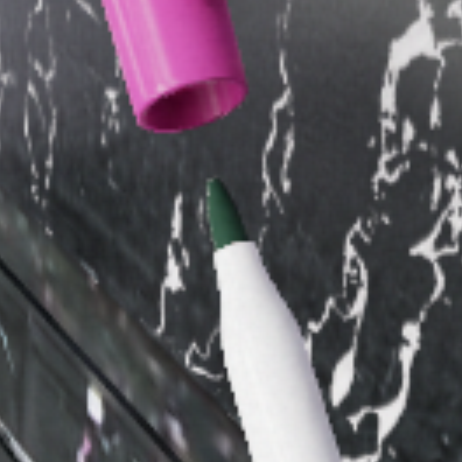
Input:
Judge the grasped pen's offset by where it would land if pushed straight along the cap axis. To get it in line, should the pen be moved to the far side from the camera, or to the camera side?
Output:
To the camera side, 3 mm.
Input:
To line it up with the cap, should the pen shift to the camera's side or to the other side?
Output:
the camera's side
